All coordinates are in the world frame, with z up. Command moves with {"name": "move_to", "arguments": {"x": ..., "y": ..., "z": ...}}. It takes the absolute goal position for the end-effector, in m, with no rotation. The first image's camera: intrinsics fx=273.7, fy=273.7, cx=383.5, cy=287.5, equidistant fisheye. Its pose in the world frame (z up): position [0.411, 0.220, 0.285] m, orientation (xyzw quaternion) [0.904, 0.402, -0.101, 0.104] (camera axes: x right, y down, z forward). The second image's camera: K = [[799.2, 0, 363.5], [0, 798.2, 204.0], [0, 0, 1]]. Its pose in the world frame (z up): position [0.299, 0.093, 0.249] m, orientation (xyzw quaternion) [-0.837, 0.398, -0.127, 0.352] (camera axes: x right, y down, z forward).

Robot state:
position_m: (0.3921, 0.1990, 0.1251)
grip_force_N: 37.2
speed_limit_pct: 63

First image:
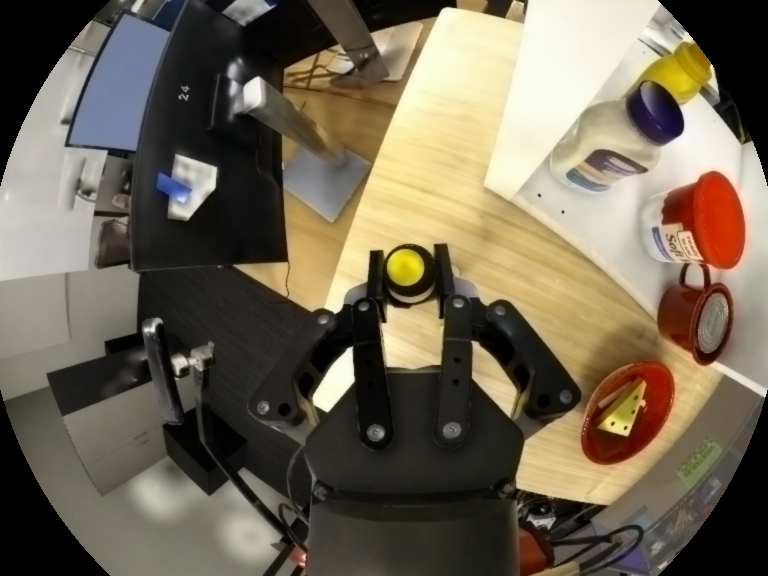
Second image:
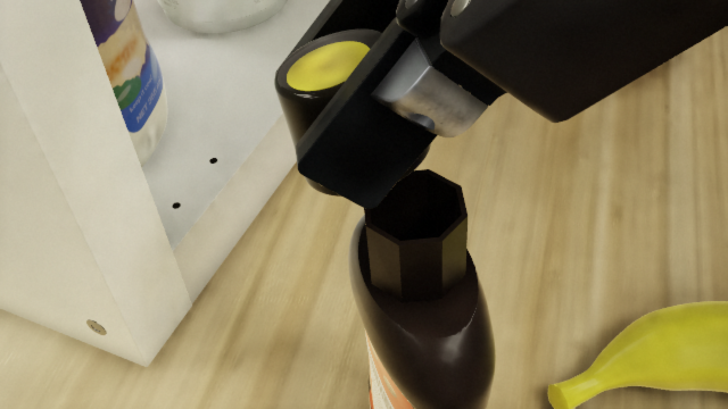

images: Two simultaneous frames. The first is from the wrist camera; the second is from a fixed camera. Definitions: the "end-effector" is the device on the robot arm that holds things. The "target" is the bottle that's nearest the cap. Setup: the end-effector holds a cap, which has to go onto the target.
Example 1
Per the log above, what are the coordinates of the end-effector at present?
(0.3921, 0.1990, 0.1251)
